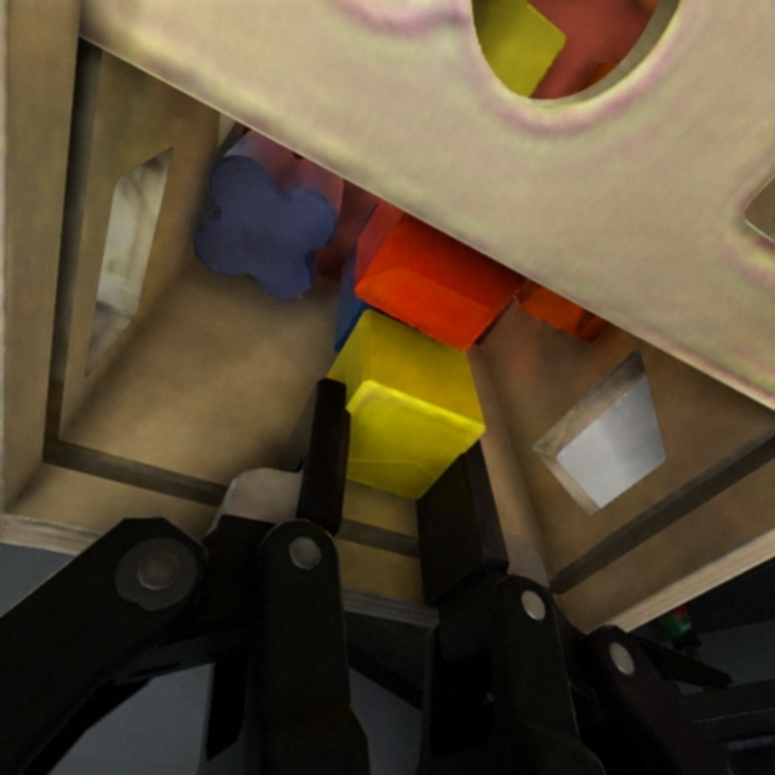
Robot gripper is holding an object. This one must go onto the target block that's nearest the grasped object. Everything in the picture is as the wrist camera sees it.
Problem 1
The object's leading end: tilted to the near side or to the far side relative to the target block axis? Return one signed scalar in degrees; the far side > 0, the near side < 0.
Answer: -2

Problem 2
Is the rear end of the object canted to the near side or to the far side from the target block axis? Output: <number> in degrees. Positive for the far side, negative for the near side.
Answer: +2

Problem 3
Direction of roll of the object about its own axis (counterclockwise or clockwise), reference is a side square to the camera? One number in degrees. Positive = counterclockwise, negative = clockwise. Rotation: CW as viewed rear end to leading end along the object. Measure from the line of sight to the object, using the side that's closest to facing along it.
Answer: -31

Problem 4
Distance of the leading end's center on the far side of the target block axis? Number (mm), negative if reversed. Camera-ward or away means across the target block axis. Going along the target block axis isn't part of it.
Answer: +2.3

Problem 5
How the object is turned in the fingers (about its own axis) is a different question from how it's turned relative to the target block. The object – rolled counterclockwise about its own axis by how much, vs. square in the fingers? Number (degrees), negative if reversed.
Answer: 0
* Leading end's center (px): [391, 371]
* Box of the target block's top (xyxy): [331, 270, 470, 387]
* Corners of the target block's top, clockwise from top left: [378, 270], [470, 316], [415, 387], [331, 352]
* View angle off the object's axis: 39°
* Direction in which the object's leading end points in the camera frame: [-0.02, -0.66, 0.75]
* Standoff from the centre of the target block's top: 14.1 mm
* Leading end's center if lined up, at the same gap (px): [401, 363]
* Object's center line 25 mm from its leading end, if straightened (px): [395, 438]
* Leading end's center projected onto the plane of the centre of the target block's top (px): [389, 342]
